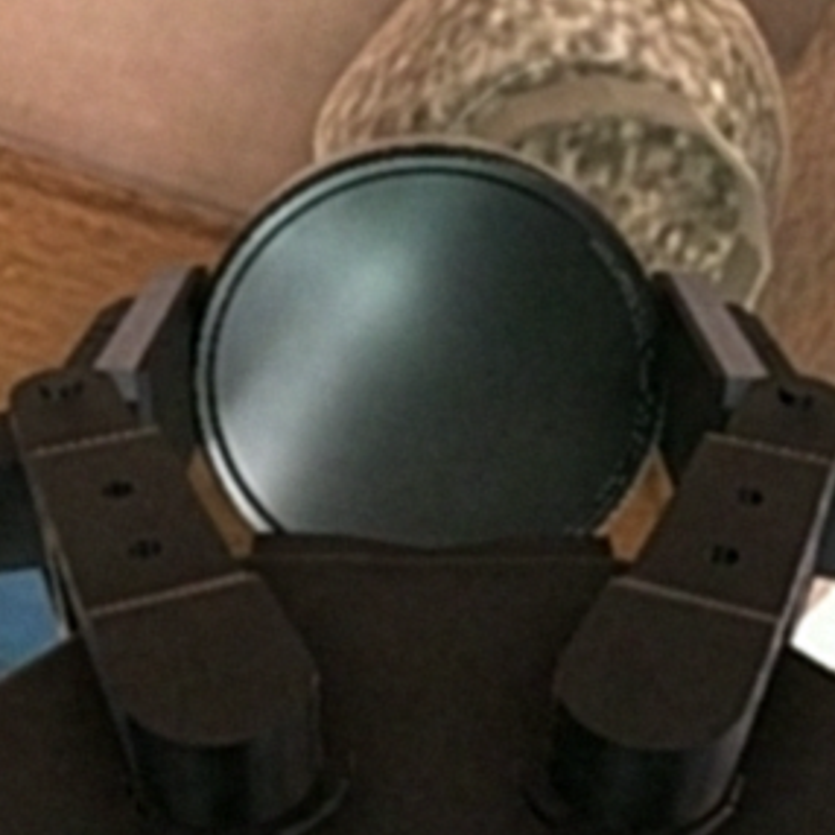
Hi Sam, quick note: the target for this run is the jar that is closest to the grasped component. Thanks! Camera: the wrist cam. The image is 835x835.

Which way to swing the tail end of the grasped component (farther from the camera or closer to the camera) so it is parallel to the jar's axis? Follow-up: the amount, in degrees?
Farther, 18 deg
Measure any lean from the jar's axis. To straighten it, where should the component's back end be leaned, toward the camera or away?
It should be leaned away from the camera.
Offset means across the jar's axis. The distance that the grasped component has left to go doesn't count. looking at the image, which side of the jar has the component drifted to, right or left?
left
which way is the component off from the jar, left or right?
left
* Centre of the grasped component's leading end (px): (427, 355)
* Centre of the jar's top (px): (602, 272)
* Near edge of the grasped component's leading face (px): (369, 140)
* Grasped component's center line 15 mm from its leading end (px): (429, 387)
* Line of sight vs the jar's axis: 33 deg
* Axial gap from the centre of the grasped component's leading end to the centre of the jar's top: 18.3 mm
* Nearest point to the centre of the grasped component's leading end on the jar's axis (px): (625, 334)
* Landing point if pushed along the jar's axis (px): (421, 290)
